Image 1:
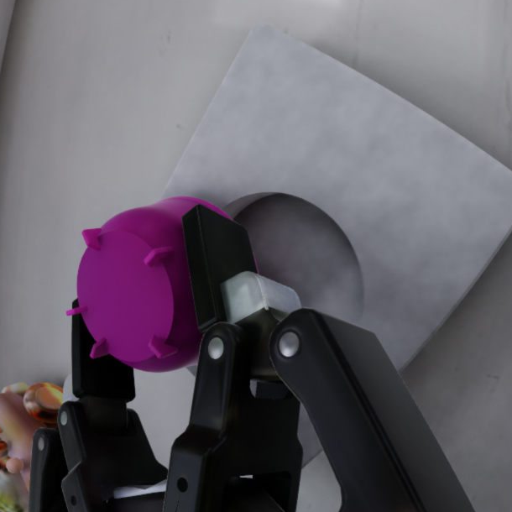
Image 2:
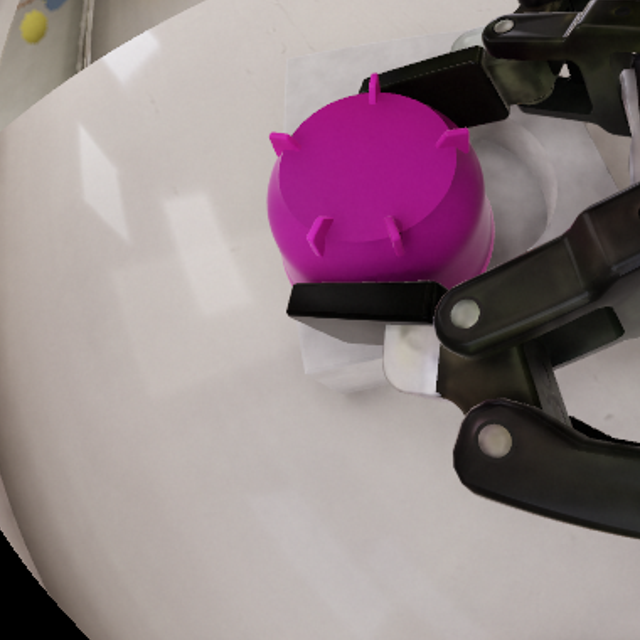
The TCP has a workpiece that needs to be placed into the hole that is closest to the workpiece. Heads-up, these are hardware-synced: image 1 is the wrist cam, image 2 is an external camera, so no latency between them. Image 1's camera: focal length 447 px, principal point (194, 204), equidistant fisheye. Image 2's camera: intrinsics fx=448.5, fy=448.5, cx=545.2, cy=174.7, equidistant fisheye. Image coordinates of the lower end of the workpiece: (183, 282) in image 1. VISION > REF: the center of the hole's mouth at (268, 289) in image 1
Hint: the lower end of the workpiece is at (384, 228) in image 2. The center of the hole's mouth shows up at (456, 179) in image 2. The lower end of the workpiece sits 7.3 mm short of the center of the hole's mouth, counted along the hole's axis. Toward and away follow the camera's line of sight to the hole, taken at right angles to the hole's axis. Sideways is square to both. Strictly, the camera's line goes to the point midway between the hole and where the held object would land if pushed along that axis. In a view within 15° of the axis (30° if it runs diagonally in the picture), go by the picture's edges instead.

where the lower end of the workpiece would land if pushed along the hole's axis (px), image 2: (388, 241)
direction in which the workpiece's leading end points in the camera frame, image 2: [-0.16, 0.57, 0.80]
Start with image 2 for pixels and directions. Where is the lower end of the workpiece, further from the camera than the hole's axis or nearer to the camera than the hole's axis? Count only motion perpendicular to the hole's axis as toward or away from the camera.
nearer
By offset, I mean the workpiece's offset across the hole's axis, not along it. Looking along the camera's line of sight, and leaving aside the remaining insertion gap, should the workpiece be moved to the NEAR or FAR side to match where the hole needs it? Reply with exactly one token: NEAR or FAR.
FAR
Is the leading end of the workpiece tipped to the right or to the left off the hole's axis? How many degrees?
right, 1 deg
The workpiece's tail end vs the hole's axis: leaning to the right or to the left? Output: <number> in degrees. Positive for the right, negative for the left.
-1
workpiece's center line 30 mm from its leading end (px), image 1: (124, 296)
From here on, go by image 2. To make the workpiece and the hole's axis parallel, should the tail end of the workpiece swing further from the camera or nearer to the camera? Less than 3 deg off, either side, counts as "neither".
neither
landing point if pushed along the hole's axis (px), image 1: (195, 278)
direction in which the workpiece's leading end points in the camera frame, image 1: [0.57, -0.01, 0.82]
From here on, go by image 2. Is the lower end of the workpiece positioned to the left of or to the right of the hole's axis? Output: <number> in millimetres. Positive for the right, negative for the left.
-22
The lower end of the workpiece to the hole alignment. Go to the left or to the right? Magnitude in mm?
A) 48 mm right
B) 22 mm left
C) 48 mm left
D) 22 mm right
D
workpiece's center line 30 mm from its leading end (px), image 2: (366, 162)
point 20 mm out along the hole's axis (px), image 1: (239, 301)
